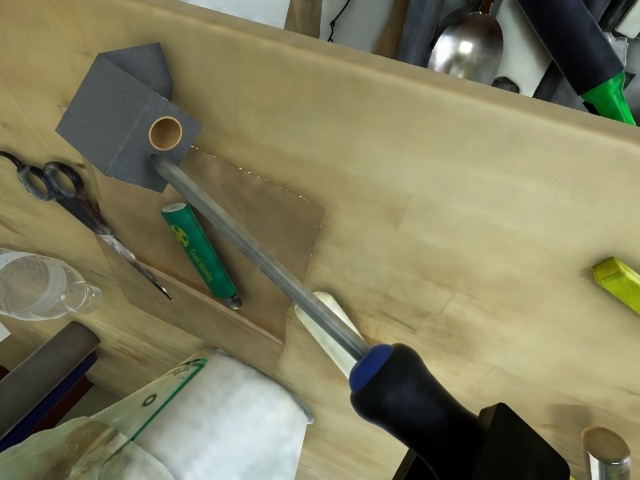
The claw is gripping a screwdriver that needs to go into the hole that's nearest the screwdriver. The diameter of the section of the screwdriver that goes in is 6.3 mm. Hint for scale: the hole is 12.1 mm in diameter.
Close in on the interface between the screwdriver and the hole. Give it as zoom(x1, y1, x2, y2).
zoom(60, 80, 190, 210)
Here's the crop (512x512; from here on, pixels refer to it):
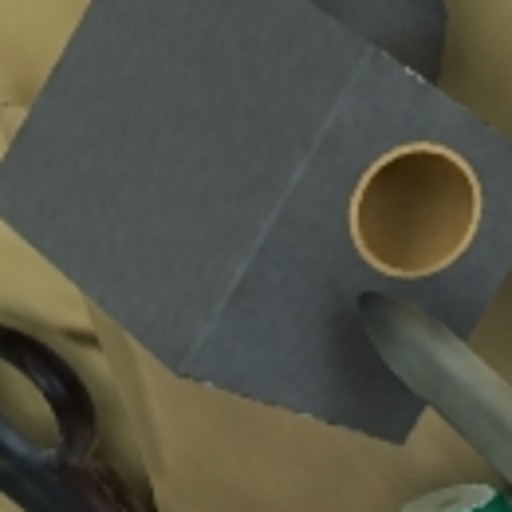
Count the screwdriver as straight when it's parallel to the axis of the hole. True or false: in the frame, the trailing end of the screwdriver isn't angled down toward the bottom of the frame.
False
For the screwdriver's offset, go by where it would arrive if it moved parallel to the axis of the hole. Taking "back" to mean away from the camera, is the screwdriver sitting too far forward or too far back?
too far forward
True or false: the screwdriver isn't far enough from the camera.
True
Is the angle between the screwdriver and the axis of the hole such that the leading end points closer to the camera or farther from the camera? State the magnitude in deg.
closer, 8 deg
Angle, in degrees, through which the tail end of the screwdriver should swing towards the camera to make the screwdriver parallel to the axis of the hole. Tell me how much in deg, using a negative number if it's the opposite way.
8
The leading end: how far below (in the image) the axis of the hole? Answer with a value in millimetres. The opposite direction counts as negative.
9.4
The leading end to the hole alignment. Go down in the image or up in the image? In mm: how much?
up, 9.4 mm
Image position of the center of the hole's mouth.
[418, 212]
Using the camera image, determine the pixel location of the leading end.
[364, 296]
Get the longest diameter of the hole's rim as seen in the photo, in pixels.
125 px
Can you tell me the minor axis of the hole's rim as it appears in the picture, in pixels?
110 px
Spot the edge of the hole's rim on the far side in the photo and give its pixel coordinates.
[459, 246]
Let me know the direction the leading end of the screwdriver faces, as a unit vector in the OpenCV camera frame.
[-0.73, -0.65, 0.19]
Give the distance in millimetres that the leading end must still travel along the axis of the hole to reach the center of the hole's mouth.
4.7 mm
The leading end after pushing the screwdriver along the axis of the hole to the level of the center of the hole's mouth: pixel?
[335, 273]
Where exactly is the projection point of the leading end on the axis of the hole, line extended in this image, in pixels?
[448, 234]
